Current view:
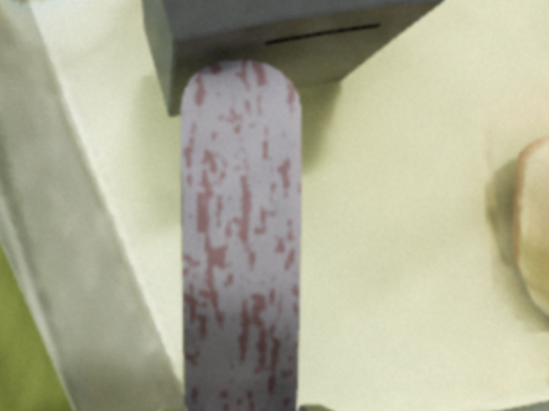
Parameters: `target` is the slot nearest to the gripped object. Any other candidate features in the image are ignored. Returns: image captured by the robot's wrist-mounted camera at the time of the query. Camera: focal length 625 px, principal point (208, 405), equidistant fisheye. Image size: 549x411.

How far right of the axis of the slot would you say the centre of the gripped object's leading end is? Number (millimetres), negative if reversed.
-15

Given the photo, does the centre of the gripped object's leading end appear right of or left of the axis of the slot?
left

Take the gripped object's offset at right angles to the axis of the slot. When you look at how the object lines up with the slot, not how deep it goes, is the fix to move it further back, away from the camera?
Yes

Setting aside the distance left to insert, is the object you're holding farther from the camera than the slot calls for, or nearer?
Nearer
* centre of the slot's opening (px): (323, 33)
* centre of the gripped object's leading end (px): (241, 60)
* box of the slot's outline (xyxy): [264, 23, 381, 45]
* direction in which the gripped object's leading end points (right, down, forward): [-0.01, -0.95, -0.30]
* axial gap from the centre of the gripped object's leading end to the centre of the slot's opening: 2 mm
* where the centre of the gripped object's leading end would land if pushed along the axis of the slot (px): (237, 48)
